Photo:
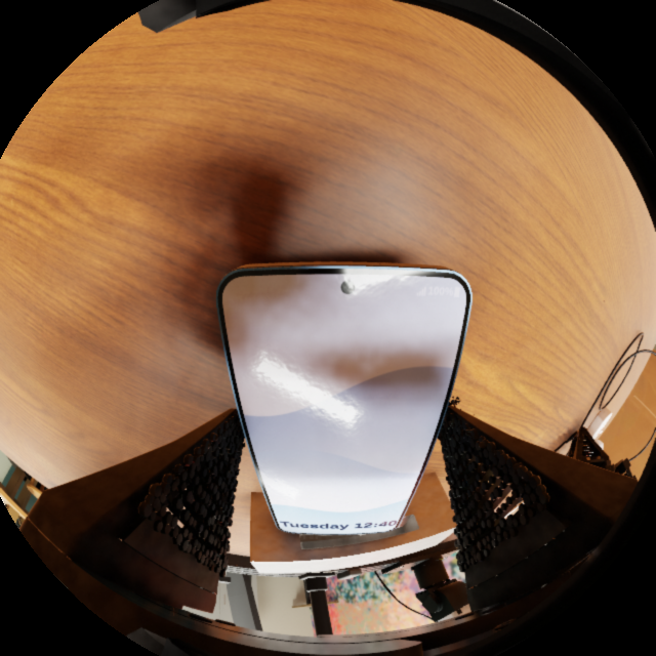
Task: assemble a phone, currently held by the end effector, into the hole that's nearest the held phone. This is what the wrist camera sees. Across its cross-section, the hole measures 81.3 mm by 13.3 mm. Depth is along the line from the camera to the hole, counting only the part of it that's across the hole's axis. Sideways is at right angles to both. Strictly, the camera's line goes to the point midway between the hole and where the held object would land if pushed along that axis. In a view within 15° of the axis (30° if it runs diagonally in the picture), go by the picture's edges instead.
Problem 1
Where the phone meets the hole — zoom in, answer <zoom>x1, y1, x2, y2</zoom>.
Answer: <zoom>160, 200, 540, 580</zoom>
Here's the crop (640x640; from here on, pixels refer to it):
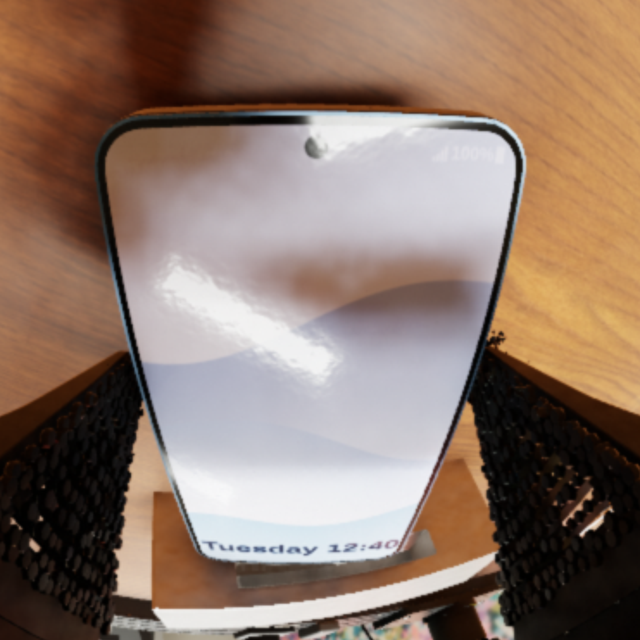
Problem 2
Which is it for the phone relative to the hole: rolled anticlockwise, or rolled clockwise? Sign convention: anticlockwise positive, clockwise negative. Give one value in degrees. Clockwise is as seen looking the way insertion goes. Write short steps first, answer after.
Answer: Across its leading end, its midline runs from (211, 551) to (385, 550)
Matched to the hole, that would run from (211, 563) to (382, 539)
So it's rolled about 10° clockwise
Answer: -10
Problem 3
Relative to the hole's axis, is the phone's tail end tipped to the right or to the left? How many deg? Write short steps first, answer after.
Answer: Leading end at (298, 555)
50 mm back along its center line: (302, 494)
If it were straight, that would be at (318, 503)
The difference has a component of 18.2 px to the left
At about 3.31 px/mm, that's 18.2 / 3.31 = 5.5 mm
Its tail end leans asin(5.5 / 50) = 6° that way, so its leading end points to the right
Answer: Left, 6°
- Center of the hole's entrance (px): (340, 562)
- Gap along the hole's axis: 4.4 mm
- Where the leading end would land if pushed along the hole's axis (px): (297, 558)
